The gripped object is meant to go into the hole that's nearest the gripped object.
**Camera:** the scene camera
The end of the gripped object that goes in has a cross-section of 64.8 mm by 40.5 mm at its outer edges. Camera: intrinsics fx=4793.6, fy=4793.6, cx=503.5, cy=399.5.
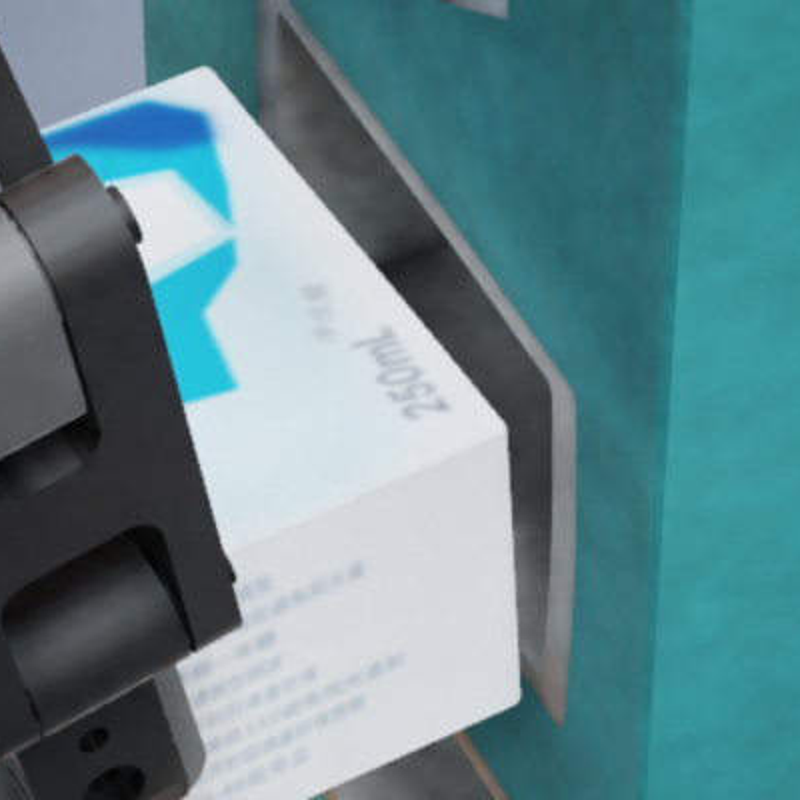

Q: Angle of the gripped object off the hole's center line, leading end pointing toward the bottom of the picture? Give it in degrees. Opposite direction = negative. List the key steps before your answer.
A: Leading end at [365, 375]
10 mm back along its center line: [278, 412]
If it were straight, that would be at [275, 403]
The difference has a component of 8.6 px toward the bottom of the picture
At about 9.86 px/mm, that's 8.6 / 9.86 = 0.9 mm
Its back end leans asin(0.9 / 10) = 5° that way, so its leading end points toward the top of the picture
Answer: -5
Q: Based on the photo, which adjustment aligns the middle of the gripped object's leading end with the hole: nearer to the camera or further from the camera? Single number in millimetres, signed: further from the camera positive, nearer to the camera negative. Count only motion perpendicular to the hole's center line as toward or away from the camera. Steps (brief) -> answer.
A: Leading end at [365, 375], hole at [408, 338]
Gap along the axis ≈ 5.7 mm
Pushed straight in, it lands at [415, 359]
Its miss has a component of 0.7 px nearer to the camera
Scale that way ≈ 3.1 px/mm
Offset = 0.7 / 3.1 = 0.2 mm
Answer: 0.2
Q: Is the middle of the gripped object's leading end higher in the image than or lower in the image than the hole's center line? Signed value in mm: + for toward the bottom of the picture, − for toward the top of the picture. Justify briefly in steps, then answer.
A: Leading end at [365, 375], hole at [408, 338]
Gap along the axis ≈ 5.7 mm
Pushed straight in, it lands at [415, 359]
Its miss has a component of 22.3 px toward the bottom of the picture
Scale that way ≈ 9.75 px/mm
Offset = 22.3 / 9.75 = 2.3 mm
Answer: 2.3
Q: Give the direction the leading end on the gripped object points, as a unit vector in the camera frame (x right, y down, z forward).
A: [0.87, -0.37, 0.33]
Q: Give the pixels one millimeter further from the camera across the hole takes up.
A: 3.1
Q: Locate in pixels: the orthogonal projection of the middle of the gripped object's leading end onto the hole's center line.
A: [357, 354]
